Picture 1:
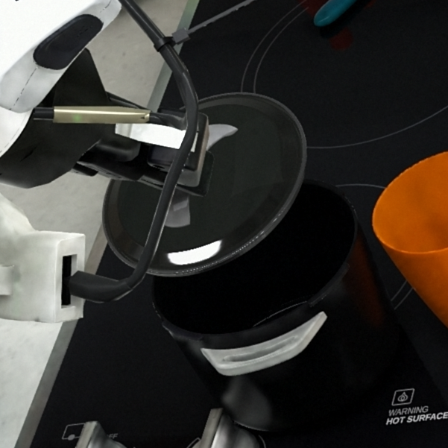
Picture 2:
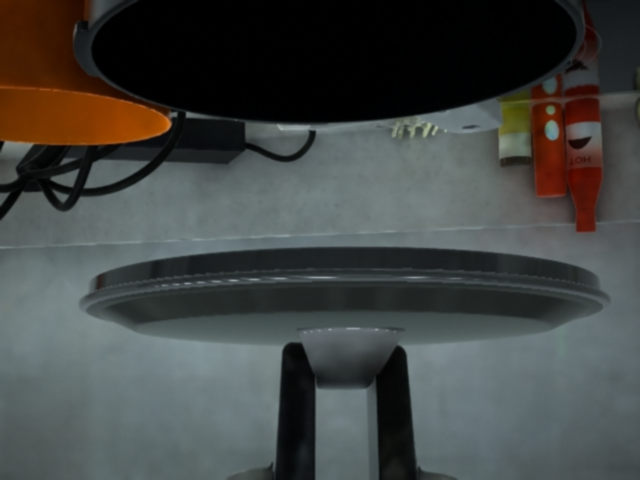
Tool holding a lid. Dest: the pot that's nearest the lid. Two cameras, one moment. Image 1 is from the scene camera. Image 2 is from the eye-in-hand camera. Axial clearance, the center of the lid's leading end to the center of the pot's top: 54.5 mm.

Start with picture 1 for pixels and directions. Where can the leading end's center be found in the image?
[206, 187]
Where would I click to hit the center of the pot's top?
[253, 256]
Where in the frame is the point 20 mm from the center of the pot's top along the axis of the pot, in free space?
[238, 228]
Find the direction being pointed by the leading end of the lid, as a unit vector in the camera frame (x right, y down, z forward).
[0.42, 0.58, 0.70]
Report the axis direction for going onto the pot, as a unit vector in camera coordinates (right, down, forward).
[0.37, 0.71, 0.60]
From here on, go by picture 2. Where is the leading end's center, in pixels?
[341, 296]
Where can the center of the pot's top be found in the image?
[332, 70]
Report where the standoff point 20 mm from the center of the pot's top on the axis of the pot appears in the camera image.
[334, 152]
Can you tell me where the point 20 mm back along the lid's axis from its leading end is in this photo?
[341, 385]
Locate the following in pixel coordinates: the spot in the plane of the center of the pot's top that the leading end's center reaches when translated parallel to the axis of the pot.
[334, 62]
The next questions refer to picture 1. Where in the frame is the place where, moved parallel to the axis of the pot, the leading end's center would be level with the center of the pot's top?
[247, 264]
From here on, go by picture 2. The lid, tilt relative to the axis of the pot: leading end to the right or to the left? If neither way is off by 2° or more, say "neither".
neither
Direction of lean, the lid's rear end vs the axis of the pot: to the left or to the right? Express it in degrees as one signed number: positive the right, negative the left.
-1
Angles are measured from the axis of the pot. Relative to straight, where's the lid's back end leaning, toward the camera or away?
It's leaning toward the camera.
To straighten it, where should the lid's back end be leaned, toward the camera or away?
It should be leaned away from the camera.
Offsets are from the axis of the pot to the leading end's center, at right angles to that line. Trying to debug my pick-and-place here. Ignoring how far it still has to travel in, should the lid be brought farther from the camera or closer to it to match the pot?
Farther
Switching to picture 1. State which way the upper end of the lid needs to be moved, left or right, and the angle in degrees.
Right, 6 degrees
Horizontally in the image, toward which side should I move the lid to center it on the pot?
The right.
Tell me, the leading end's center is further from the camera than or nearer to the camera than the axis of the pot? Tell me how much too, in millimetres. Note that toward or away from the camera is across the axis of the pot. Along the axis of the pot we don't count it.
nearer, 4.0 mm
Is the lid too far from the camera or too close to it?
Too close to the camera, by 4.0 mm.
